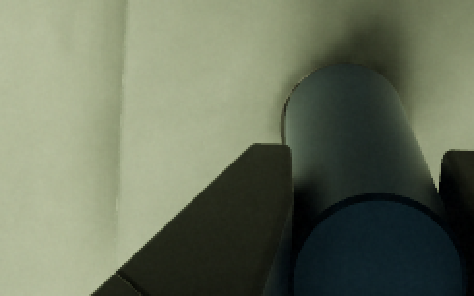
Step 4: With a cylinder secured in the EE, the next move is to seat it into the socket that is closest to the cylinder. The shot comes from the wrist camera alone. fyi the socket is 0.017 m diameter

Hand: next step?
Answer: Swing the cylinder's rear end 2° to the left and 6° toward the top of the picture, pivoting on its leading end. Shift the cylinder 2.0 mm toward the bottom of the picture. Then push it straight in.

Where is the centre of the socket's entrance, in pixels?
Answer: (342, 127)

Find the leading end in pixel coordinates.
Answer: (344, 119)

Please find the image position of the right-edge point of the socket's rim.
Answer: (404, 127)

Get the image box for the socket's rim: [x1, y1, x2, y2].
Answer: [280, 65, 404, 189]

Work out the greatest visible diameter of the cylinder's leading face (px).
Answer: 118

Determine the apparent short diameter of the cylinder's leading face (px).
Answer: 115

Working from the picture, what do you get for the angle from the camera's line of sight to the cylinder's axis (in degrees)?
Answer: 17

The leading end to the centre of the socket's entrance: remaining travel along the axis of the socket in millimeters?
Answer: Hard to tell from nearly end-on: roughly 0 to 10 mm. A side view would help.

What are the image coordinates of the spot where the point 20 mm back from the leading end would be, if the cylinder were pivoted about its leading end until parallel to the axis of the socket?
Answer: (348, 150)

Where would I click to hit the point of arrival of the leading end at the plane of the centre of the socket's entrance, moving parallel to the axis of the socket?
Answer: (343, 112)
